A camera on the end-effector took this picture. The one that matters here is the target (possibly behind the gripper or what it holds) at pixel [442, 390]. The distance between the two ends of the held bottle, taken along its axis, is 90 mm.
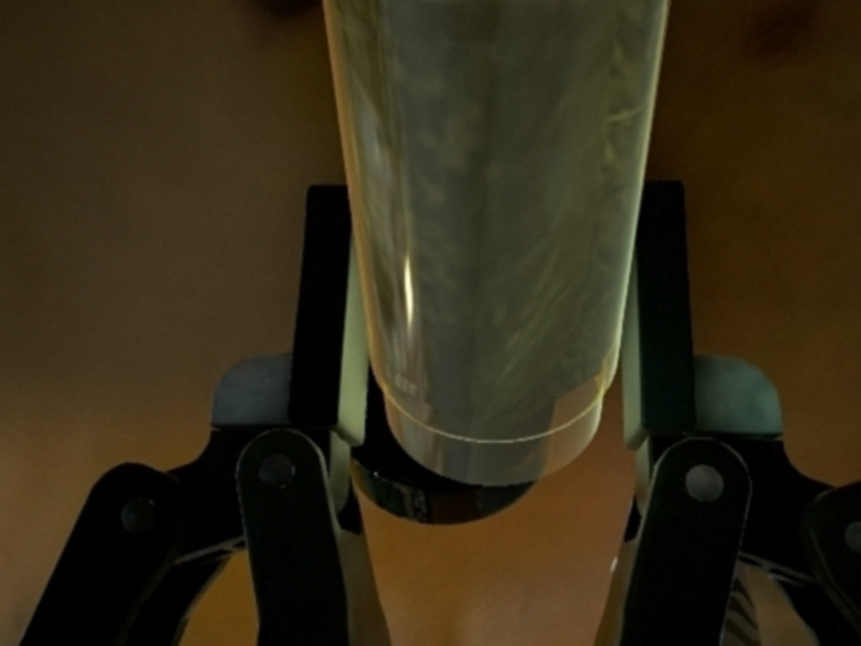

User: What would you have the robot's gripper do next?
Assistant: Tilt the held bottle's rear end 2° left and 4° closer to the camera, pivoting on its leading end. Shift the held bottle 9.4 mm left and 5.8 mm farther from the camera. Then guide it straight in.
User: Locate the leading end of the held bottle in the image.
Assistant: (492, 397)
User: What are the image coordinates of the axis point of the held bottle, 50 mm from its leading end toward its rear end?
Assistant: (493, 167)
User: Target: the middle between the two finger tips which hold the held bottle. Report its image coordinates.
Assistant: (493, 200)
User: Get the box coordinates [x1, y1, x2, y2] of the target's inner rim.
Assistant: [335, 313, 549, 482]
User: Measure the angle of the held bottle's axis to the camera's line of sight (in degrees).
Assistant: 42°
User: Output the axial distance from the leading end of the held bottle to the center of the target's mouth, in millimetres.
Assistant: 3.8 mm
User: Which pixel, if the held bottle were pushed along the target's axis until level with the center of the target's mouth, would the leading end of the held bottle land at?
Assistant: (493, 410)
